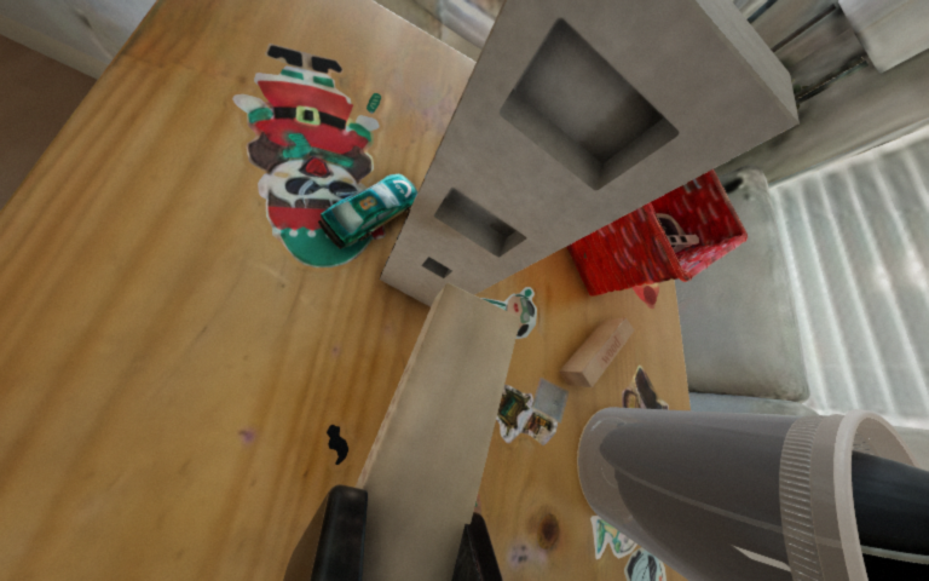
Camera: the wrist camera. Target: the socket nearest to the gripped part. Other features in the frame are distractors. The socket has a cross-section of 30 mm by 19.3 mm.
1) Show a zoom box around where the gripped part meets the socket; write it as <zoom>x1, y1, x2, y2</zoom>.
<zoom>130, 10, 680, 560</zoom>
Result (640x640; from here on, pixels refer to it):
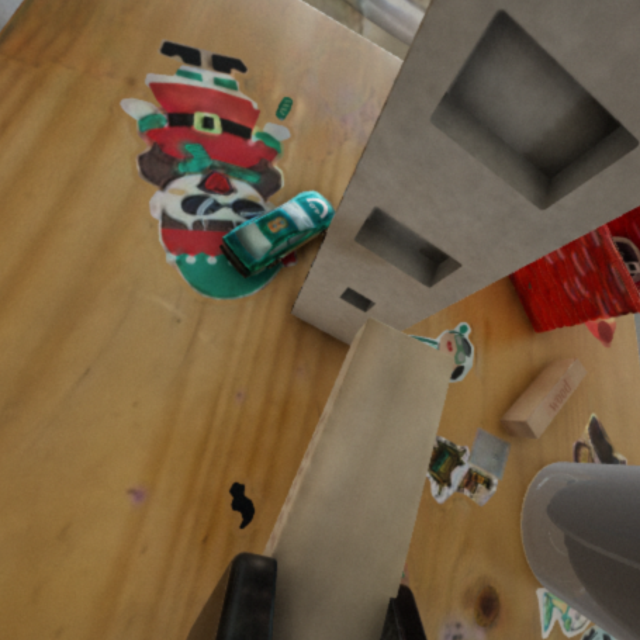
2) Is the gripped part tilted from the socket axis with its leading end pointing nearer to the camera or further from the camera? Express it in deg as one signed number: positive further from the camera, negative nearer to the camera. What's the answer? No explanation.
+3.7
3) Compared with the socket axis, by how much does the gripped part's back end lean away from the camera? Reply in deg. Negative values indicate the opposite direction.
-3.7
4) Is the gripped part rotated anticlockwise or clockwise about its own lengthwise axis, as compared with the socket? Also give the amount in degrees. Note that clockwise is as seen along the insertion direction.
Anticlockwise, 5.1 deg
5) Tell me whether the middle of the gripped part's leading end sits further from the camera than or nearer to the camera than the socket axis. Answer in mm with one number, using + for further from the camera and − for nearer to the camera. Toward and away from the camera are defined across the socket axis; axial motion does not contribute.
+1.8
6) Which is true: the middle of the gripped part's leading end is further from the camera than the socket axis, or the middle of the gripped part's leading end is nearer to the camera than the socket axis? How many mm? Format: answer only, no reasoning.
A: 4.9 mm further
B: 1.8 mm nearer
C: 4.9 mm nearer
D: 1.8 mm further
D
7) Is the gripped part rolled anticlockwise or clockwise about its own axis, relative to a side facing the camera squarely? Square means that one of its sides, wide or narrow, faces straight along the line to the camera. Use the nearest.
Clockwise
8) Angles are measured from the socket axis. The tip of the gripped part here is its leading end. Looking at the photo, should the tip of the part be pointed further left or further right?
It should be pointed further right.
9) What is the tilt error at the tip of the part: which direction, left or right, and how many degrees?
Left, 3.0°
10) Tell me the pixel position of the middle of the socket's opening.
(405, 252)
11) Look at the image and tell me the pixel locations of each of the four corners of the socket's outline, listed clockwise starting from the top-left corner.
(374, 205), (463, 265), (429, 288), (353, 240)
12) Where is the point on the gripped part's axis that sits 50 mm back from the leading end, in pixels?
(332, 556)
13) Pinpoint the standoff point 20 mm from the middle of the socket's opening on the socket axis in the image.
(380, 305)
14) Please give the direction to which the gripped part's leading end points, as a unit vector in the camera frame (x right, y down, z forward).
[0.31, -0.84, 0.45]
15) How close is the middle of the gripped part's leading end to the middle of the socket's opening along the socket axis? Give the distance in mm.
27.5 mm
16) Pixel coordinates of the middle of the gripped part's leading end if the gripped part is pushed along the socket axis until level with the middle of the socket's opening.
(434, 268)
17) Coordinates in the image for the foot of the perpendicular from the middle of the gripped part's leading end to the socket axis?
(370, 328)
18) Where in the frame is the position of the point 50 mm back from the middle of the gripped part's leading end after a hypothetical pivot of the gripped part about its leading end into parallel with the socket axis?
(321, 548)
